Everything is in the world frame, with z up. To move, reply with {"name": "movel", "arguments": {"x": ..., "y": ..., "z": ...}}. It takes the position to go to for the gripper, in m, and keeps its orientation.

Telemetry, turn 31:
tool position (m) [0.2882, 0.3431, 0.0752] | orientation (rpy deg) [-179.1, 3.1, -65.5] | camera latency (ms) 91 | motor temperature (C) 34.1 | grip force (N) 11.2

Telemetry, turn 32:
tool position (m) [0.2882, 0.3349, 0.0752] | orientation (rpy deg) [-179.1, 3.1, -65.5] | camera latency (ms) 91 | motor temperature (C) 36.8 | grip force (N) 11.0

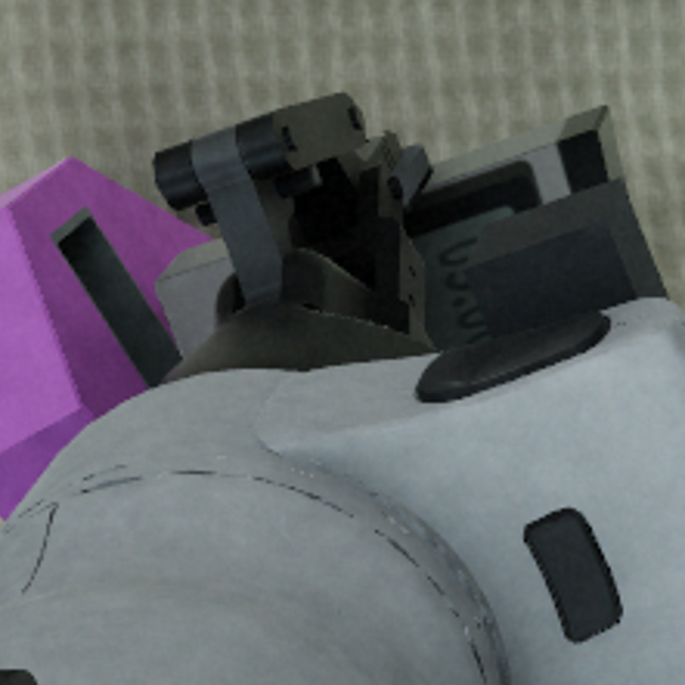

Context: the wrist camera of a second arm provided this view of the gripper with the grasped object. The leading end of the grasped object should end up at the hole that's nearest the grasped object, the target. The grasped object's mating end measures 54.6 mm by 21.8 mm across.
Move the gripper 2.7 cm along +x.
{"name": "movel", "arguments": {"x": 0.3152, "y": 0.3349, "z": 0.0752}}
